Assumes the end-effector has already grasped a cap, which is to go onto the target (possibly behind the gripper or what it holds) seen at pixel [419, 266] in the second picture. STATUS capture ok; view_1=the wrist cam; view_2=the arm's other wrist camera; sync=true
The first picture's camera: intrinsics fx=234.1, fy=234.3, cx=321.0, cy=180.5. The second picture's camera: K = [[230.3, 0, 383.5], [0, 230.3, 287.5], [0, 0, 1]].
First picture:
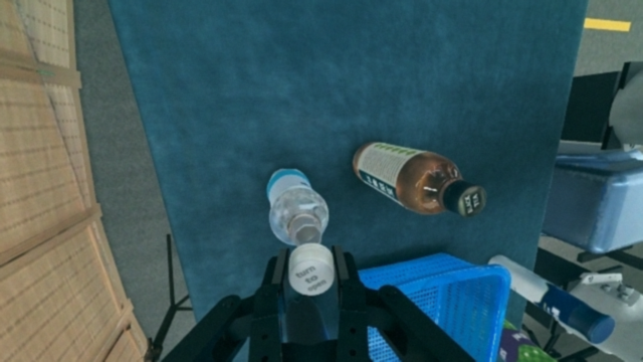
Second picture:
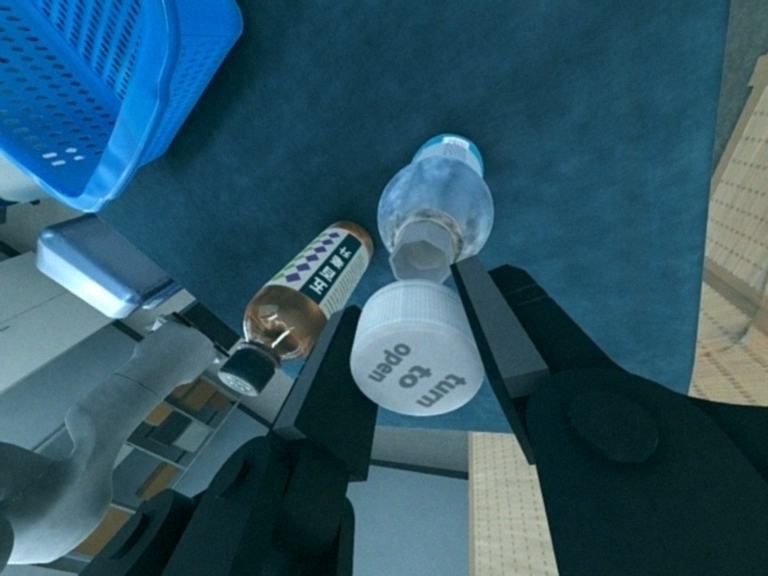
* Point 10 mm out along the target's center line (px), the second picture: [415, 280]
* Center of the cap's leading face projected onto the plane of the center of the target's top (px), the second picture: [429, 263]
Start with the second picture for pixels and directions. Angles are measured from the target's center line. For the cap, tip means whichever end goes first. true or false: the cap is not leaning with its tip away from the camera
false
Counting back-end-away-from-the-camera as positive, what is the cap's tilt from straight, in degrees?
-11 degrees
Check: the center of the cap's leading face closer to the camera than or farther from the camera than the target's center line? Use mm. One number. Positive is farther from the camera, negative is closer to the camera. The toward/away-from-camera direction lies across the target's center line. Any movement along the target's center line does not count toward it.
-2.4
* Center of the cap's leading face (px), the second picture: [415, 328]
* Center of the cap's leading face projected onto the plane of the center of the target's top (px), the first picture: [303, 238]
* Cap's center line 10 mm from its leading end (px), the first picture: [311, 271]
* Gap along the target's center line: 34.1 mm
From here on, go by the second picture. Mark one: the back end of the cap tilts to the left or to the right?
right
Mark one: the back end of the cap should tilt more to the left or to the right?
left
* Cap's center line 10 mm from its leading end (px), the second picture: [414, 354]
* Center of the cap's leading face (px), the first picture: [311, 261]
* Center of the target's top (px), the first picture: [308, 237]
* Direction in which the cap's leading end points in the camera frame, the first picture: [-0.04, -0.35, 0.93]
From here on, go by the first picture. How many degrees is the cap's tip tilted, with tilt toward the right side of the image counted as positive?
13°
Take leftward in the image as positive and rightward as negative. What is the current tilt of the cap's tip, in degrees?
-13°
